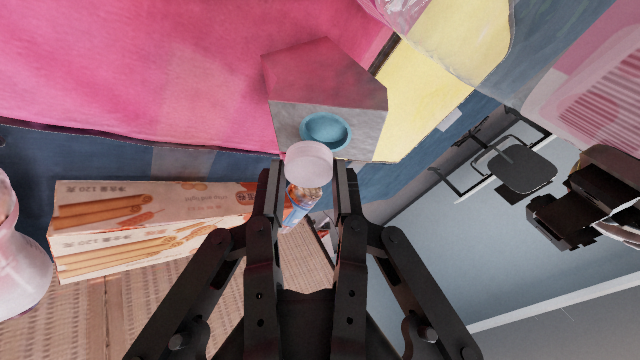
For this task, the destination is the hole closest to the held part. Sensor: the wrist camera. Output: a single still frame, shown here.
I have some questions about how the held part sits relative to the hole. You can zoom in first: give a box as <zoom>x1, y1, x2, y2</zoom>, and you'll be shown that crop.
<zoom>240, 80, 360, 200</zoom>
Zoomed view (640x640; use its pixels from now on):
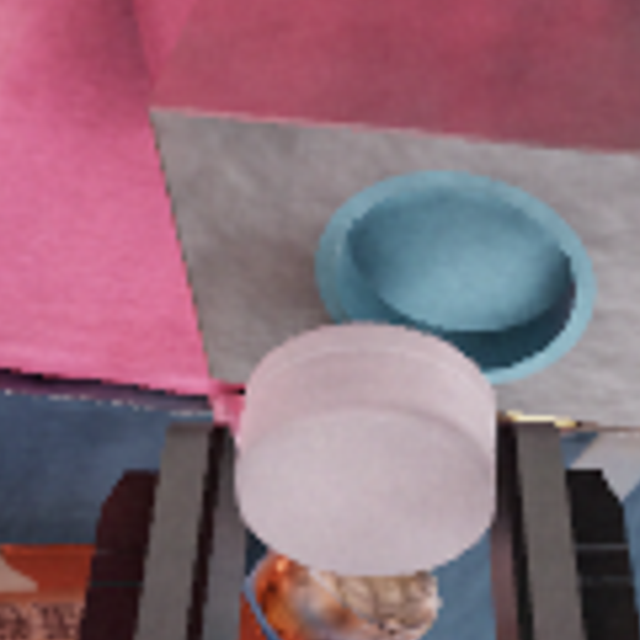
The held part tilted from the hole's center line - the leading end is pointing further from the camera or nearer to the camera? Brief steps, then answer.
If it were straight, the held part would be seen about 51° from end-on
It's seen about 47° from end-on
Its rear end leans 51 - 47 = 4° nearer to the camera, so its leading end points further from the camera
So: further
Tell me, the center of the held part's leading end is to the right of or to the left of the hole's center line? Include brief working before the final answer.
Leading end at [370, 416], hole at [453, 289]
Gap along the axis ≈ 23.3 mm
Pushed straight in, it lands at [399, 291]
Its miss has a component of 52.8 px to the left
Scale that way ≈ 7.1 px/mm
Offset = 52.8 / 7.1 = 7.4 mm
So: left
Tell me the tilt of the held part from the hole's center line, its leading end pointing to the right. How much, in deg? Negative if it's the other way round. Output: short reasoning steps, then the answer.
Leading end at [370, 416]
10 mm back along its center line: [367, 475]
If it were straight, that would be at [356, 476]
The difference has a component of 10.3 px to the right
At about 8.04 px/mm, that's 10.3 / 8.04 = 1.3 mm
Its rear end leans asin(1.3 / 10) = 7° that way, so its leading end points to the left
So: -7
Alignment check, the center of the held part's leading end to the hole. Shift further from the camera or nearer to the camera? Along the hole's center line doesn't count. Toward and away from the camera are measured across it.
nearer
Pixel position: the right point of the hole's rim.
[571, 315]
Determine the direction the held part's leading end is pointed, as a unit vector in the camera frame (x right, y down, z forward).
[0.01, -0.80, 0.60]
